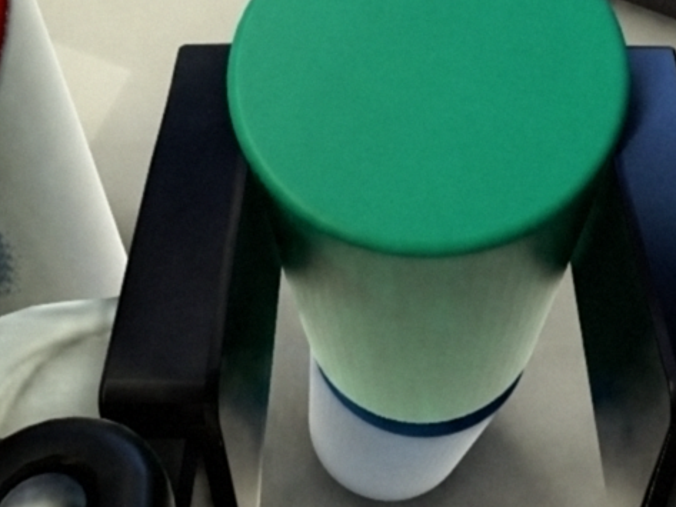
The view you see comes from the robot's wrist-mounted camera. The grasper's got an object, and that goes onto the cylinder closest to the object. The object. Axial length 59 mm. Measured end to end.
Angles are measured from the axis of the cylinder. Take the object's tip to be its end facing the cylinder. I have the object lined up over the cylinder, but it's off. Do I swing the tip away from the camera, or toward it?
Toward the camera.
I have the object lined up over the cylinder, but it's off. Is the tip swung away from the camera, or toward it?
Away from the camera.
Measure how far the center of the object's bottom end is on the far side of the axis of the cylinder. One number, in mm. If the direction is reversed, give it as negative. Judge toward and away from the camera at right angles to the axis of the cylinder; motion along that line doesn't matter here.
-0.5
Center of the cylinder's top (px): [421, 325]
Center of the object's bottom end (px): [421, 308]
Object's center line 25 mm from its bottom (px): [423, 235]
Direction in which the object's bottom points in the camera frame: [0.03, 0.37, 0.93]
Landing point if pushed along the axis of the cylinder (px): [415, 327]
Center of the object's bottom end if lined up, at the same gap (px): [428, 305]
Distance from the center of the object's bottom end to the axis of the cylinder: 0.9 mm
